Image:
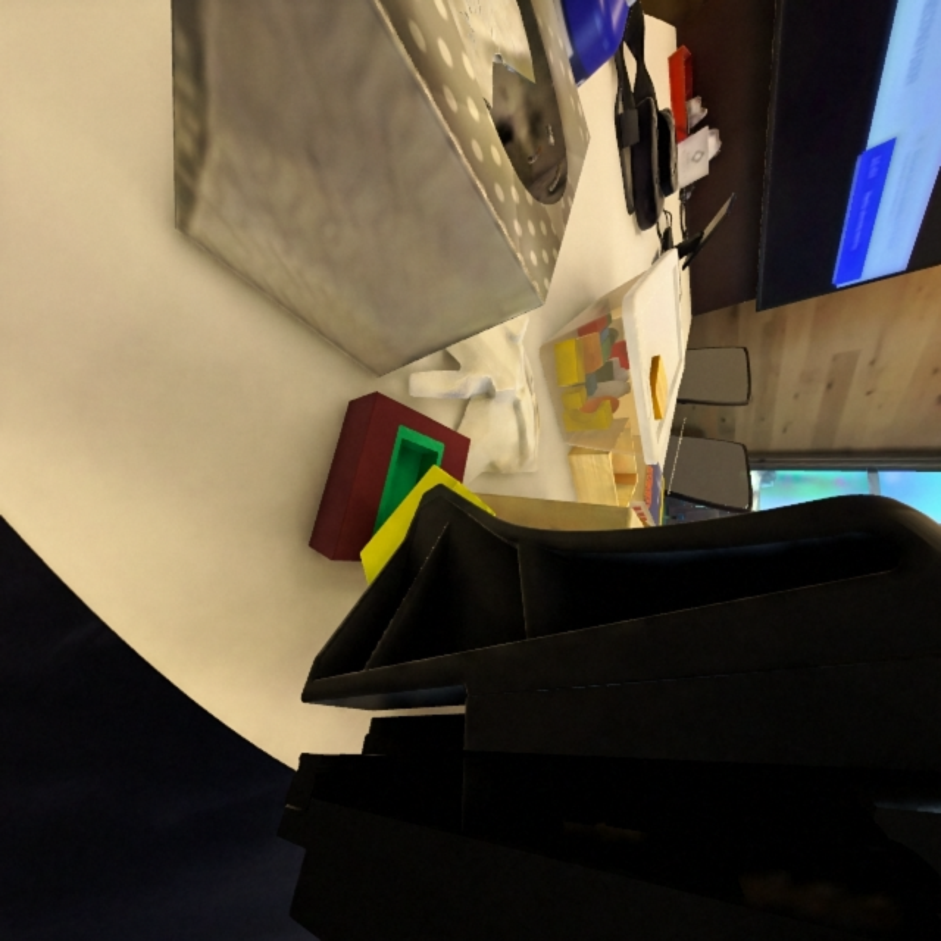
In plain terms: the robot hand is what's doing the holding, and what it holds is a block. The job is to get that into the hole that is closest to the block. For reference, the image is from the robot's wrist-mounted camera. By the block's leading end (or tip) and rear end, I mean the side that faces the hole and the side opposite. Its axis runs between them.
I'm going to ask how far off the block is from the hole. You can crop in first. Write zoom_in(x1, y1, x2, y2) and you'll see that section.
zoom_in(250, 390, 500, 640)
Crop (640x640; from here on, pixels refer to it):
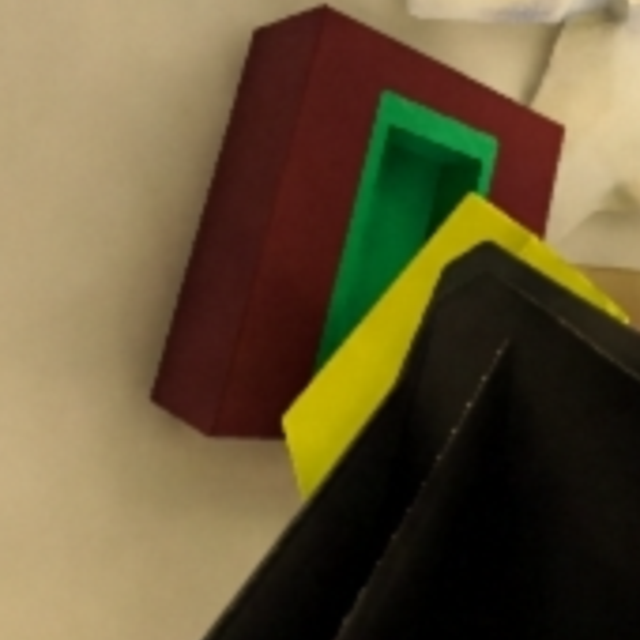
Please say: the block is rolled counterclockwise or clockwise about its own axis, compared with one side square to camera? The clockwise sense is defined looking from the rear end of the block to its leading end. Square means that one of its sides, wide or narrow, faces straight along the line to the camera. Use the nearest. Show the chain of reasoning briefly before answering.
Across its leading end, its midline runs from x=337, y=447 to x=516, y=228
Square to the camera, that would run from x=308, y=426 to x=537, y=254
So it's rolled about 17° counterclockwise
=> counterclockwise
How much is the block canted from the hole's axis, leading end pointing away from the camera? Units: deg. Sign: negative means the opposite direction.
13
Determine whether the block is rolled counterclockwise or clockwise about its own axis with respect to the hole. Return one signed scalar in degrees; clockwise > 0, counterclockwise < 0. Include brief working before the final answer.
Across its leading end, its midline runs from x=337, y=447 to x=516, y=228
Matched to the hole, that would run from x=377, y=458 to x=481, y=209
So it's rolled about 19° clockwise
=> 19
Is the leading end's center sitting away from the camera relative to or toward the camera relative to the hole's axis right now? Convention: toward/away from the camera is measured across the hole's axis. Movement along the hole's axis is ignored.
toward
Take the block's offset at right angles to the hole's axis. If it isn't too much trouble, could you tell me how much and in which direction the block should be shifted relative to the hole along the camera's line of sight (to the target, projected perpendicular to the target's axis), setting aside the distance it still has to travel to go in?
9.7 mm away from the camera
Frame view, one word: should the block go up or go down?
up
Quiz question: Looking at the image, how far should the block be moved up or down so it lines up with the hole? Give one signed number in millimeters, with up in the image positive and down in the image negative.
+17.0 mm
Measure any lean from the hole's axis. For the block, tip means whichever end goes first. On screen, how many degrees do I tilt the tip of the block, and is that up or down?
19°, down
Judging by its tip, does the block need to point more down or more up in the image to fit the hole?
down
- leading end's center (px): x=428, y=335
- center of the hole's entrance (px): x=413, y=257
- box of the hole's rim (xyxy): [329, 123, 483, 383]
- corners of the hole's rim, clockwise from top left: x=389, y=123, x=483, y=161, x=435, y=383, x=329, y=373
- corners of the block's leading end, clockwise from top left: x=469, y=189, x=558, y=264, x=390, y=473, x=278, y=418
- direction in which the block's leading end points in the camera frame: [-0.48, -0.28, 0.83]
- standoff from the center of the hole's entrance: 25.0 mm
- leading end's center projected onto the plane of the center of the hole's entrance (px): x=365, y=320
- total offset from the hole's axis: 19.5 mm
